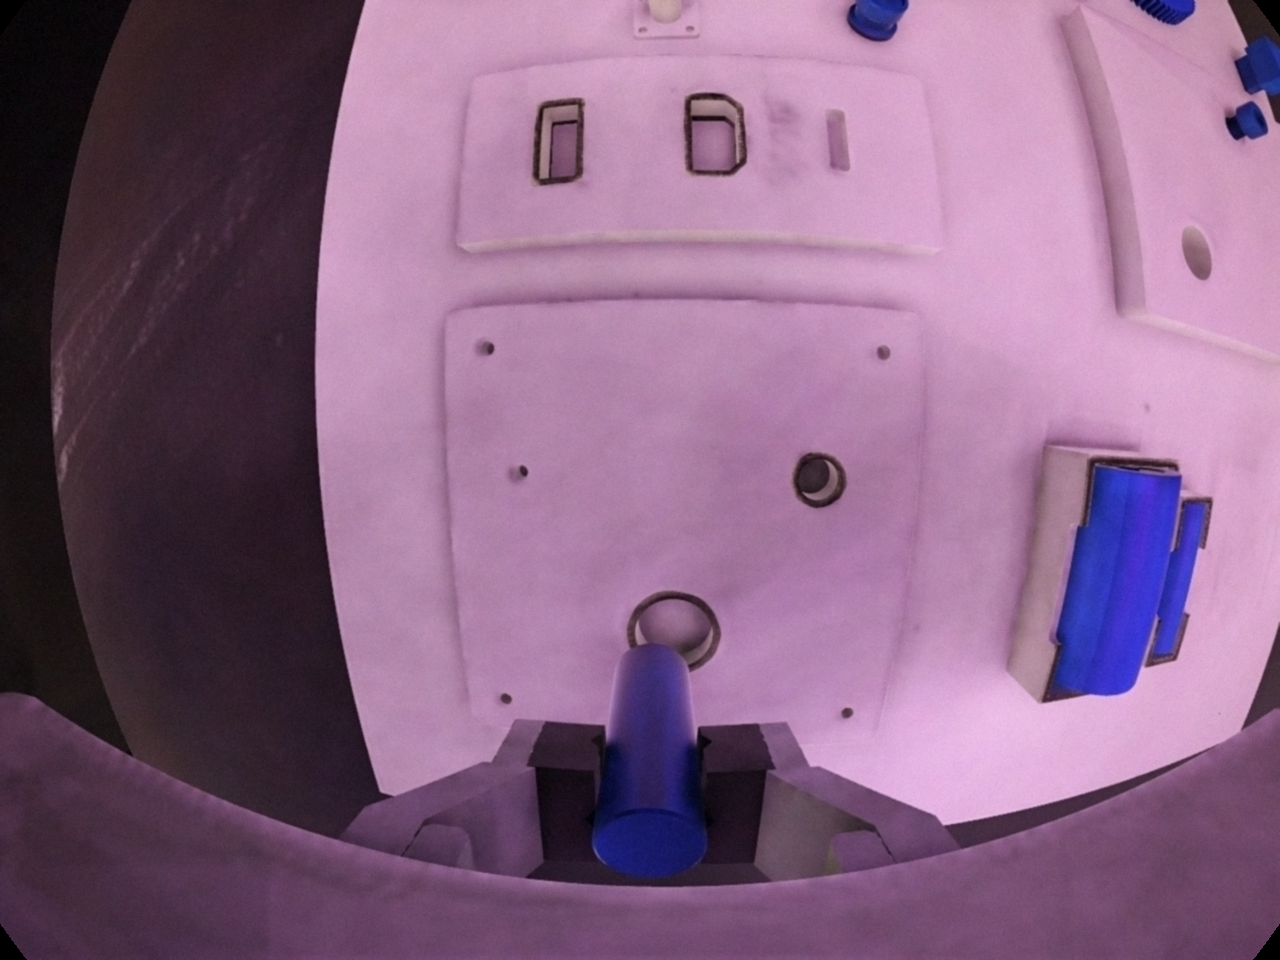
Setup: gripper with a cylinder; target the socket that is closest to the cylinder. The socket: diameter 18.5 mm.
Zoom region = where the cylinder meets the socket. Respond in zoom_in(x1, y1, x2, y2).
zoom_in(550, 510, 910, 870)
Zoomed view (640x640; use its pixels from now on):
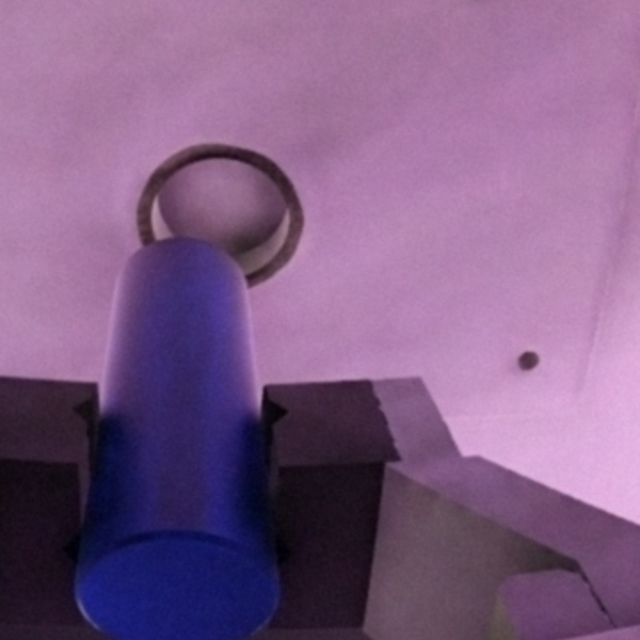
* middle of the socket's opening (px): (220, 222)
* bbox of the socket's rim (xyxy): [151, 158, 289, 281]
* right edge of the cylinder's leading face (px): (247, 298)
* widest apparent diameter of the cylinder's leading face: 132 px
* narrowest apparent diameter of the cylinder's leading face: 110 px
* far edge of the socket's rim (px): (211, 281)
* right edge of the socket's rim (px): (289, 230)
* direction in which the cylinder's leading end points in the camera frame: [0.03, -0.18, 0.98]
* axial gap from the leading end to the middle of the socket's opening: 15 mm
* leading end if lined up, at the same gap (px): (214, 275)
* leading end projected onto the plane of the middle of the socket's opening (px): (190, 238)
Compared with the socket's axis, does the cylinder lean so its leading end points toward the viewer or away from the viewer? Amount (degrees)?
toward, 1°
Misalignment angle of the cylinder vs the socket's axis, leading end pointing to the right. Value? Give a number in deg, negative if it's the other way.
-4
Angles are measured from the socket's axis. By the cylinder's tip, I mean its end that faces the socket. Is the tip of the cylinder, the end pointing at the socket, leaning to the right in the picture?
No
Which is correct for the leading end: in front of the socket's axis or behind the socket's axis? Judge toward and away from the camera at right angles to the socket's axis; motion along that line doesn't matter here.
behind
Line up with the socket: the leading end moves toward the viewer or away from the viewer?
toward
